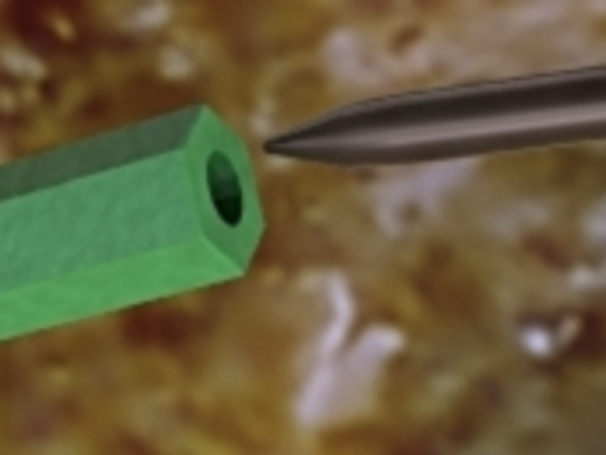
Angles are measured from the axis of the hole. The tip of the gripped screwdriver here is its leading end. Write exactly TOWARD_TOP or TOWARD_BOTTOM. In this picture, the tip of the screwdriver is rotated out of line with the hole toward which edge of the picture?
TOWARD_TOP
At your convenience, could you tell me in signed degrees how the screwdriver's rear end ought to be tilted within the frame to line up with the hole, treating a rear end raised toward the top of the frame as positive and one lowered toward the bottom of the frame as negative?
+8°
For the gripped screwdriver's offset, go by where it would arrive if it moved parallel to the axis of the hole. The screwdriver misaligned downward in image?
No
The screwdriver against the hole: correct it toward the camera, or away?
toward the camera
